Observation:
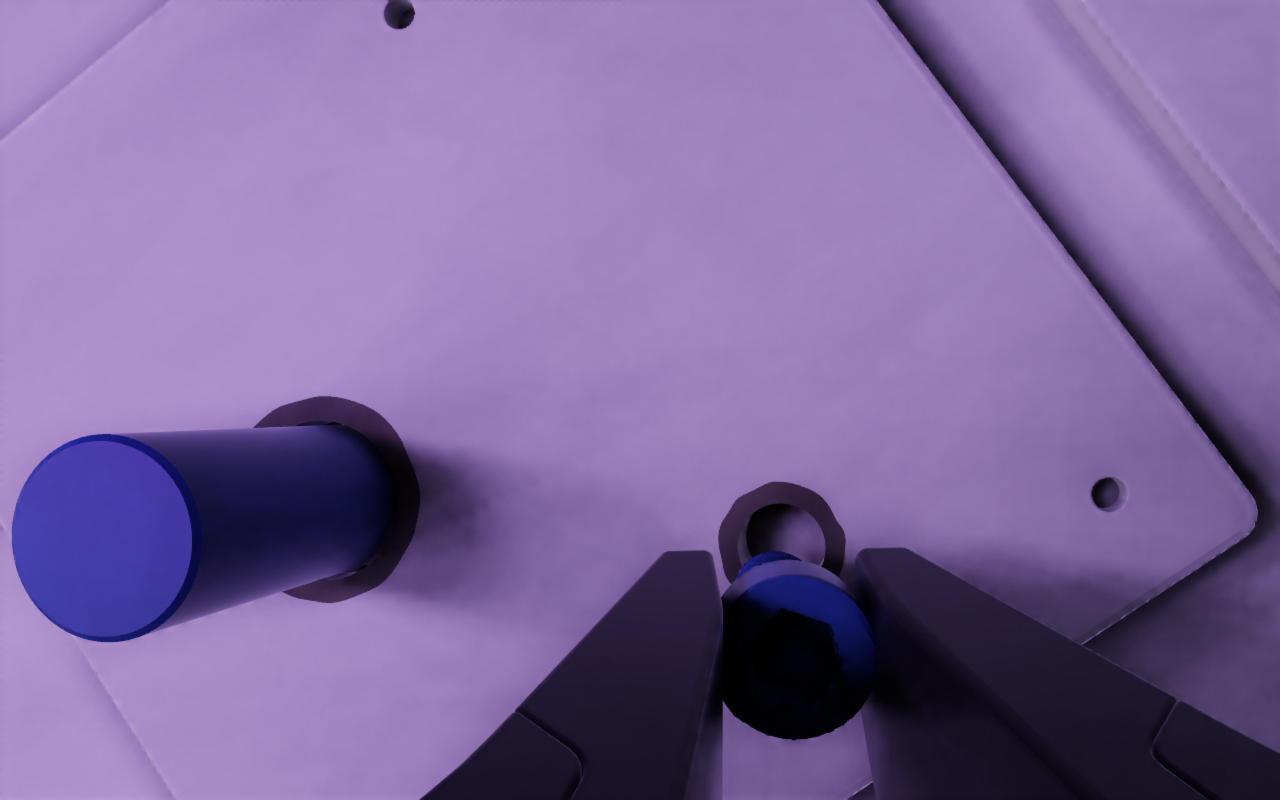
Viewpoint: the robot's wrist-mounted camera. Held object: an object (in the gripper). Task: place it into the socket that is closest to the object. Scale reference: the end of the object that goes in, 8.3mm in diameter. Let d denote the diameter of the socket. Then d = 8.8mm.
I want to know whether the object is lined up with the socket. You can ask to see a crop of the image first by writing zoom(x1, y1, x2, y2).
zoom(640, 450, 890, 700)
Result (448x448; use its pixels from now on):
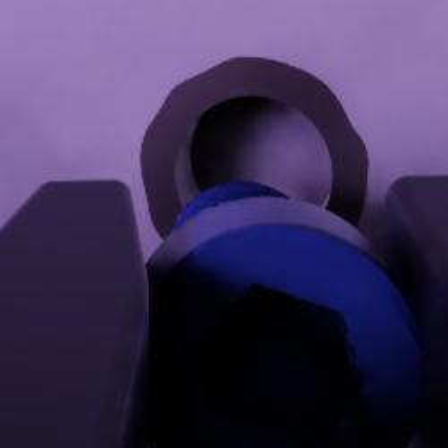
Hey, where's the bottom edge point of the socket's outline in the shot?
x=253, y=253
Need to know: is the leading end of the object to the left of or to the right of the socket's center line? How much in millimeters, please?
Left, 0.4 mm
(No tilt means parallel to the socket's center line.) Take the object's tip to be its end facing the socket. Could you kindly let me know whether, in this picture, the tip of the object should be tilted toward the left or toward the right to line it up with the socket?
The tip should be tilted toward the right.
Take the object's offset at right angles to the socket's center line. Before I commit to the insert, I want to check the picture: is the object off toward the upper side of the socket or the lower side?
It's off toward the lower side in the picture.
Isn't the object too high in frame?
No
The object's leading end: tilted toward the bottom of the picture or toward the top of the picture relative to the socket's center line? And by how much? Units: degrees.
Up, 0.8 degrees
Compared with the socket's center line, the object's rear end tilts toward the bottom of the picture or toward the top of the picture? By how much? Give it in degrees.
Down, 0.8 degrees
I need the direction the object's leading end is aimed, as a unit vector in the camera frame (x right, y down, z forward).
[0.05, -0.01, 1.00]
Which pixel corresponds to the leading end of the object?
x=241, y=254
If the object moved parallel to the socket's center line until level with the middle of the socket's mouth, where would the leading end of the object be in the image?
x=246, y=243
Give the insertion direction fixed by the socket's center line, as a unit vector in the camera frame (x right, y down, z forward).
[0.17, 0.00, 0.98]
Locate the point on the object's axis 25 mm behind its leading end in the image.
x=271, y=344
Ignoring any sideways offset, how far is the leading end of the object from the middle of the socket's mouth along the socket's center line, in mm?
Hard to tell when looking along the axis: about 0 to 8 mm. A look from the side would settle it.
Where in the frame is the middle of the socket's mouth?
x=253, y=174
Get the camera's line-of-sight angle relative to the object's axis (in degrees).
9.4 degrees
